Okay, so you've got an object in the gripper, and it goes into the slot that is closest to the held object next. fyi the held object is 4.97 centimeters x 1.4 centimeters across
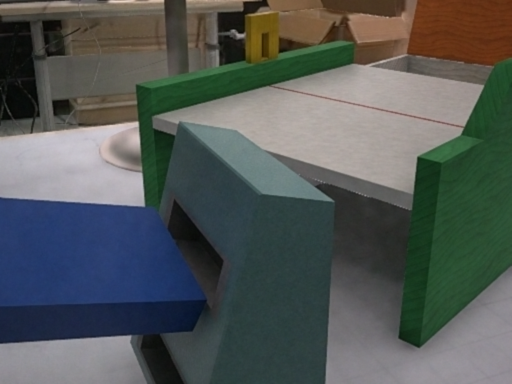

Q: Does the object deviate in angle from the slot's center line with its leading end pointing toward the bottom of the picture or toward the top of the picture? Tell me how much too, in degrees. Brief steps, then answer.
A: Leading end at (173, 265)
30 mm back along its center line: (88, 264)
If it were straight, that would be at (85, 261)
The difference has a component of 3.4 px toward the bottom of the picture
At about 3.15 px/mm, that's 3.4 / 3.15 = 1.1 mm
Its back end leans asin(1.1 / 30) = 2° that way, so its leading end points toward the top of the picture
Final answer: up, 2°

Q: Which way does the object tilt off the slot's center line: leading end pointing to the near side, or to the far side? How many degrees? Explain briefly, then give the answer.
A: If it were straight, the object would be seen about 70° from end-on
It's seen about 62° from end-on
Its back end leans 70 - 62 = 8° to the near side, so its leading end points to the far side
Final answer: far side, 8°

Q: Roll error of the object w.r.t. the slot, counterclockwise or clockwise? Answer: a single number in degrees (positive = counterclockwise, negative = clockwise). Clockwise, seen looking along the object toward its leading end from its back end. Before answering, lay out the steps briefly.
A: Across its leading end, its midline runs from (166, 280) to (179, 249)
Matched to the slot, that would run from (168, 283) to (177, 246)
So it's rolled about 13° clockwise
Final answer: -13

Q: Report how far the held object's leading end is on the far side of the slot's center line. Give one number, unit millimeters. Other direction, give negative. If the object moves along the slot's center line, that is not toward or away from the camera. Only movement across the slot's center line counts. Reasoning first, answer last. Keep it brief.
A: Leading end at (173, 265), slot at (191, 248)
Gap along the axis ≈ 5.3 mm
Pushed straight in, it lands at (187, 266)
Its miss has a component of 2.5 px to the far side
Scale that way ≈ 1.07 px/mm
Offset = 2.5 / 1.07 = 2.3 mm
Final answer: 2.3

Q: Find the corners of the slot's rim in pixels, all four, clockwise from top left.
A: (174, 198), (223, 260), (211, 309), (164, 239)

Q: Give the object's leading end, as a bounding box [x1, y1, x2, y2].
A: [143, 206, 208, 332]

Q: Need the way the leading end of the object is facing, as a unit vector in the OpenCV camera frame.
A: [0.81, 0.07, 0.58]

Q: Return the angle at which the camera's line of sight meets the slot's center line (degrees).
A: 68°

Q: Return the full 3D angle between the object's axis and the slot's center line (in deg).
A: 8°
